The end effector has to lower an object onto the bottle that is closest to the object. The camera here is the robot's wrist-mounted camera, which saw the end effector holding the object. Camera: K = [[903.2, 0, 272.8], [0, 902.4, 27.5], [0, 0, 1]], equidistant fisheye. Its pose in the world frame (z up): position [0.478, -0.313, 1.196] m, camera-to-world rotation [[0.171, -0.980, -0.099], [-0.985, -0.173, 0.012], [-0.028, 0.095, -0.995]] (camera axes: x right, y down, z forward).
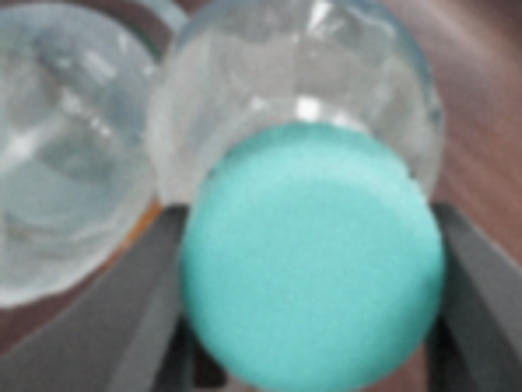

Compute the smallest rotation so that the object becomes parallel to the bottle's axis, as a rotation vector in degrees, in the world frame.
[-1, -1, 0]
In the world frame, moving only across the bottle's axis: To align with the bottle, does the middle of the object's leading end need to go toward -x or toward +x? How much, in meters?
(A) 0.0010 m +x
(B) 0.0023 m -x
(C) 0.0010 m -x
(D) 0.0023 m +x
B
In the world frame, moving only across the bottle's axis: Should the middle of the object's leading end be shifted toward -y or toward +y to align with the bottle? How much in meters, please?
+y, 0.0021 m
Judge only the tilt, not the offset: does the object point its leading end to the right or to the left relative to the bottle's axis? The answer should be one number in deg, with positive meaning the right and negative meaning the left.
-1
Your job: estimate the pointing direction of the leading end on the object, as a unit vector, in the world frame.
[-0.02, 0.01, -1.00]
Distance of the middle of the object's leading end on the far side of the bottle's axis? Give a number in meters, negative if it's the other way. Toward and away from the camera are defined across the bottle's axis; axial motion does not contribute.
-0.0019
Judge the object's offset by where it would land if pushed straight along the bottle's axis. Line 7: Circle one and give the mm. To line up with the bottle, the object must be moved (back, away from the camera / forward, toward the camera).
Back, away from the camera, 1.9 mm
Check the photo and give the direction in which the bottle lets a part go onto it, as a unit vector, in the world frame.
[0.00, 0.00, -1.00]
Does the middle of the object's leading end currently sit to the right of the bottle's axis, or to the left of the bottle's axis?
Right
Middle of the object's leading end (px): (309, 240)
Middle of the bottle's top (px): (291, 196)
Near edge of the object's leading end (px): (309, 120)
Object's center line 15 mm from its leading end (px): (312, 281)
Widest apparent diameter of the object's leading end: 243 px
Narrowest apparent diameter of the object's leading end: 228 px
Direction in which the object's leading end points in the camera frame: [0.01, -0.08, 1.00]
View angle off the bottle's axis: 16 degrees
